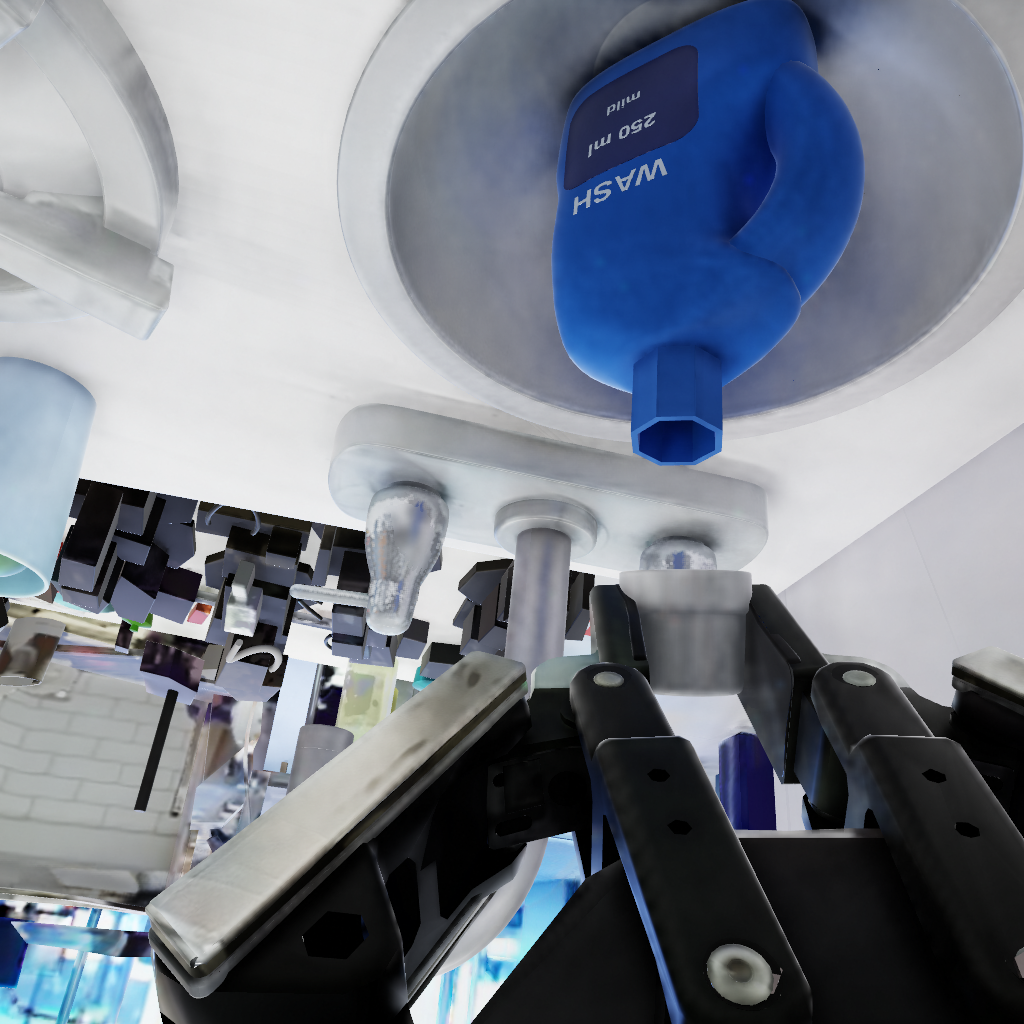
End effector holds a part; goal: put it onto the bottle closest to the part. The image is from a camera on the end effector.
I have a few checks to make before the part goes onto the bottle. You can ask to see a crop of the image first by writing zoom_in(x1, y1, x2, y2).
zoom_in(500, 340, 940, 780)
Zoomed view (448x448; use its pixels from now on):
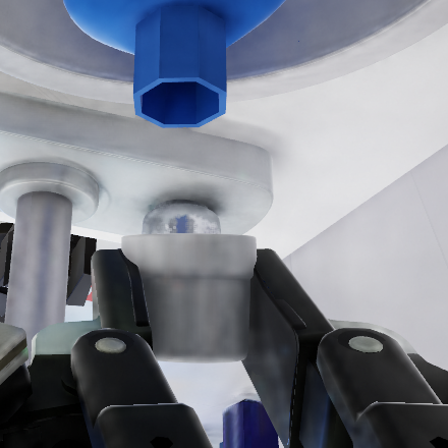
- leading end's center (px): (187, 236)
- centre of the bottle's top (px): (179, 104)
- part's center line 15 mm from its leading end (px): (188, 315)
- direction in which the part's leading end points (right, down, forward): [0.01, -0.99, 0.12]
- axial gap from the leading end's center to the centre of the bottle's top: 30 mm
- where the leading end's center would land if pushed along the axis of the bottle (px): (187, 107)
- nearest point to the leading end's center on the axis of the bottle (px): (179, 234)
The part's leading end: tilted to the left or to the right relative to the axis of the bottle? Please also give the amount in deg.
1 deg left
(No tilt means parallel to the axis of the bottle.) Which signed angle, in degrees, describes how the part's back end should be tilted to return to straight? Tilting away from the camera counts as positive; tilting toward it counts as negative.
-22°
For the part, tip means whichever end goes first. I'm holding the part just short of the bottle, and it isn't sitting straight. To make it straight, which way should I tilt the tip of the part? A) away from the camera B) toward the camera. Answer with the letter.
A
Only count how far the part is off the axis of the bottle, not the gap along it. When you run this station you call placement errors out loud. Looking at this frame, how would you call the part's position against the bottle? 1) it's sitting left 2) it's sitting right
2
